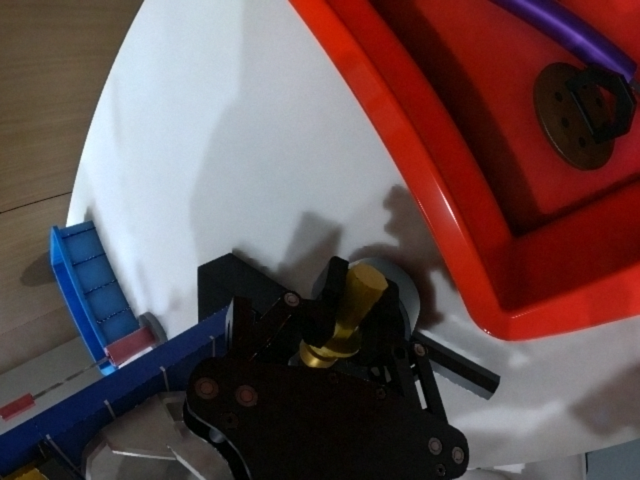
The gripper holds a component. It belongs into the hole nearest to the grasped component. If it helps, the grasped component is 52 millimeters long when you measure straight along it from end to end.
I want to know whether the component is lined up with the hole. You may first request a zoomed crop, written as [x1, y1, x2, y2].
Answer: [210, 210, 410, 410]
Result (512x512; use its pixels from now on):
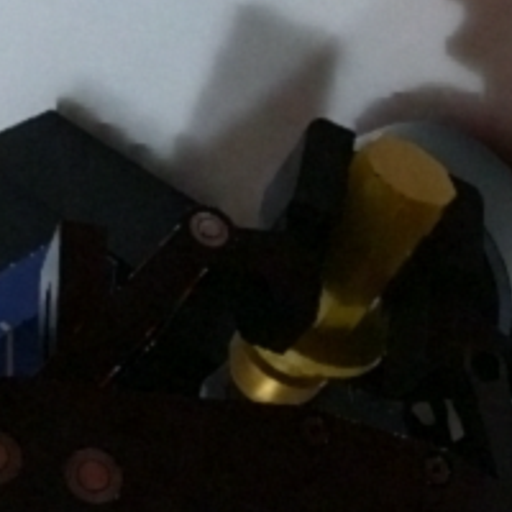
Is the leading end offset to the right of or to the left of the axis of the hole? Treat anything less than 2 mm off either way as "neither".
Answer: left
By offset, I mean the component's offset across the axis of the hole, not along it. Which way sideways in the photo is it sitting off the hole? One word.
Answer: left
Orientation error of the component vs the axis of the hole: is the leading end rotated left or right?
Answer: left
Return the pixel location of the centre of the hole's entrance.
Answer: (282, 405)
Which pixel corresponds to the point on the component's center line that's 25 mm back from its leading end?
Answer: (329, 288)
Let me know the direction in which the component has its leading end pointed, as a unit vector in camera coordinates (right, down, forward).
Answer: [-0.42, 0.78, 0.46]
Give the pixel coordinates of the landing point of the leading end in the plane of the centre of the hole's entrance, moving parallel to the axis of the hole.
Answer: (258, 401)
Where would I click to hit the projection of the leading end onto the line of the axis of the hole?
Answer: (291, 379)
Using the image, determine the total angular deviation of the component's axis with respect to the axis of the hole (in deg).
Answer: 13 deg
